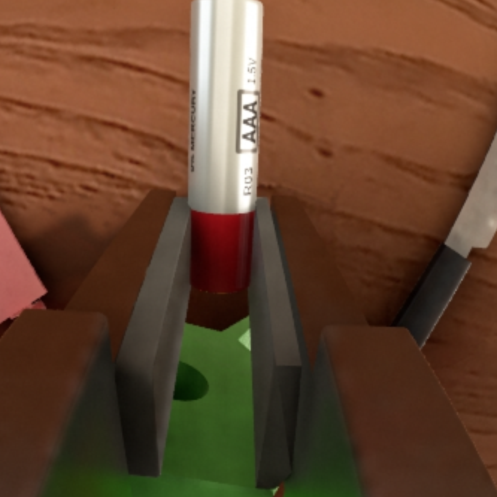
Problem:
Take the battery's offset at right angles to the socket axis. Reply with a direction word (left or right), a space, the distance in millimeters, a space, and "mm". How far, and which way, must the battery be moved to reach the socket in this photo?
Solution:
left 3 mm
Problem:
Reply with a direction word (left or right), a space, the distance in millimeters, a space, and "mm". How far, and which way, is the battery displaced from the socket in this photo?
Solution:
right 3 mm
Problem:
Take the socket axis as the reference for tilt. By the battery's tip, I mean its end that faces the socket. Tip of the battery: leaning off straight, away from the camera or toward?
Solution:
Away
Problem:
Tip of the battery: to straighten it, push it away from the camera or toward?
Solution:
Toward
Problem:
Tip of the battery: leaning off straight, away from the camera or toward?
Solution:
Away
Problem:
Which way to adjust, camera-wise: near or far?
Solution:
Near.
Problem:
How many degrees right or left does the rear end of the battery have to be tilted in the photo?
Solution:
15° right.
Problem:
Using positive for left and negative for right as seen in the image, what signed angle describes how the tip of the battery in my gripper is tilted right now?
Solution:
-15°
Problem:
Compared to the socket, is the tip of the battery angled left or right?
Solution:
Right.
